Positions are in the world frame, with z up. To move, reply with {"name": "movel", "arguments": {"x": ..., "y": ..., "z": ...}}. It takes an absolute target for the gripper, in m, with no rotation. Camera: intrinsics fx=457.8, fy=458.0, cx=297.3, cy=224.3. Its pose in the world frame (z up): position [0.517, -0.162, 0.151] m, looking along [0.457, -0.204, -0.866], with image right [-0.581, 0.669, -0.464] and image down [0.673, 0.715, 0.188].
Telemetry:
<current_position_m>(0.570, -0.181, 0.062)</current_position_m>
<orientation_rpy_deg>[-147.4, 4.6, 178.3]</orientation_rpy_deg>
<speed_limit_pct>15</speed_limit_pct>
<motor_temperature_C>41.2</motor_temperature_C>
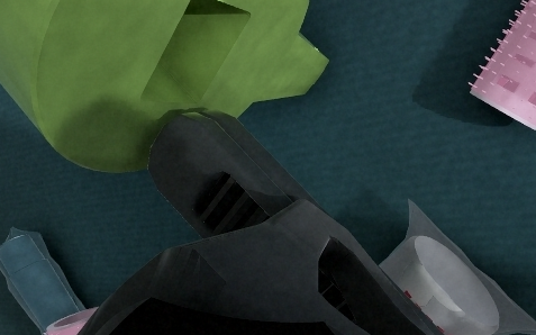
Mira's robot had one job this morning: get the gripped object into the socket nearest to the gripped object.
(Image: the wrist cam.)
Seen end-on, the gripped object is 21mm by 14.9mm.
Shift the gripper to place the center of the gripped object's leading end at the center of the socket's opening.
{"name": "movel", "arguments": {"x": 0.554, "y": -0.188, "z": 0.060}}
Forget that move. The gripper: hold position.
{"name": "movel", "arguments": {"x": 0.570, "y": -0.181, "z": 0.062}}
